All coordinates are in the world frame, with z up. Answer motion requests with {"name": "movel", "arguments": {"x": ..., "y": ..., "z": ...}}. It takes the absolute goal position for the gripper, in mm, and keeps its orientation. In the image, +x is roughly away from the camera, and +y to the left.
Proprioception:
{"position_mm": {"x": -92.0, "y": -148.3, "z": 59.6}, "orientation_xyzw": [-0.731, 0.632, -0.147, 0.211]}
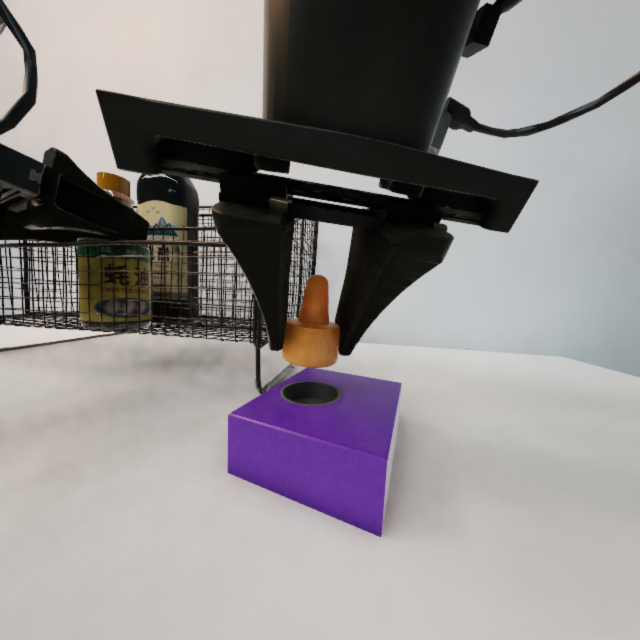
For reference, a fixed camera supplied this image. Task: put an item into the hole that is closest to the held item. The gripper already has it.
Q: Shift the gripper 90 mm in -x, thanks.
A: {"name": "movel", "arguments": {"x": -182.0, "y": -148.3, "z": 59.6}}
